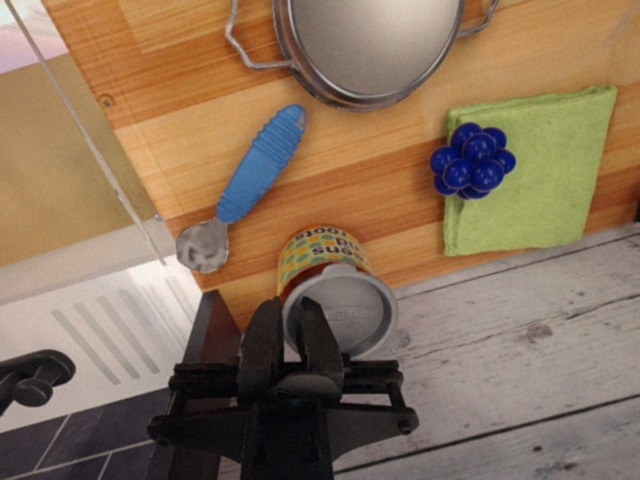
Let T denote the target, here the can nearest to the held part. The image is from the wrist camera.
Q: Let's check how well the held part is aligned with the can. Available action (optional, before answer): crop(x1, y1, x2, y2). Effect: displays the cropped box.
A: crop(220, 200, 440, 420)
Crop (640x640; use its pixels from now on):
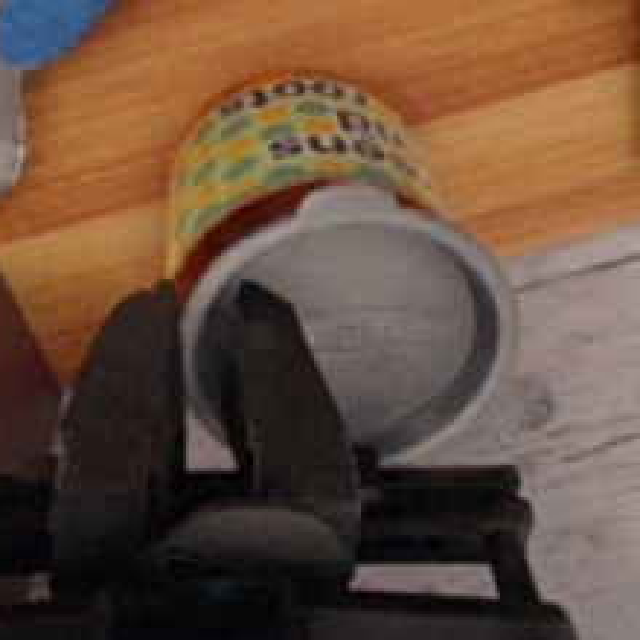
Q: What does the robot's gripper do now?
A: Shift the held part 3.5 mm left. Then push it straight in.
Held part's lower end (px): (344, 331)
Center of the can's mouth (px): (321, 310)
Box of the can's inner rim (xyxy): [172, 183, 465, 421]
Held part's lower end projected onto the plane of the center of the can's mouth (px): (337, 302)
